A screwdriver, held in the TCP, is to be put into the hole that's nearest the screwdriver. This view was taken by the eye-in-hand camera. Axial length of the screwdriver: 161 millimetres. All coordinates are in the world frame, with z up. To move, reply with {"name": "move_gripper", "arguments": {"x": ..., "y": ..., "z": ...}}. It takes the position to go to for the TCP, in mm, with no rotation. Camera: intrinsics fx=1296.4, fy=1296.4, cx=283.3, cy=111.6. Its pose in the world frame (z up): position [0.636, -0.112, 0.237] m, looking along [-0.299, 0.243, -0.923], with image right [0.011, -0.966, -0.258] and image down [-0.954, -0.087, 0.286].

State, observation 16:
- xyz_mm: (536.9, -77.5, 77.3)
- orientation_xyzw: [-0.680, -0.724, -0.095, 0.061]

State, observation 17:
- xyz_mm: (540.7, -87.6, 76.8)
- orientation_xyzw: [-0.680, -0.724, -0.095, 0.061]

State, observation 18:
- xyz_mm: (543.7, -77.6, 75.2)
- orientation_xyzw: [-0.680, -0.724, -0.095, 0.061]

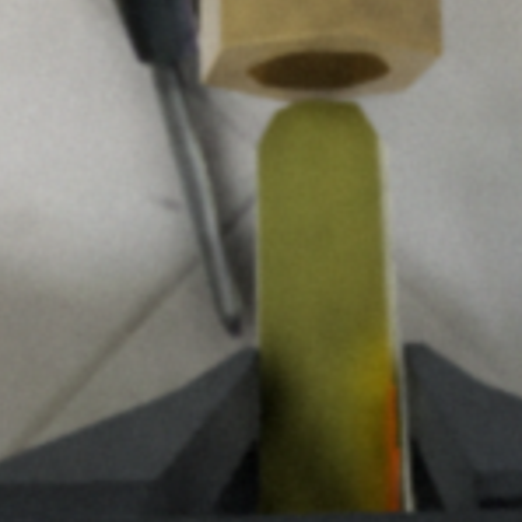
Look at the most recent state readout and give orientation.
[-0.680, -0.724, -0.095, 0.061]
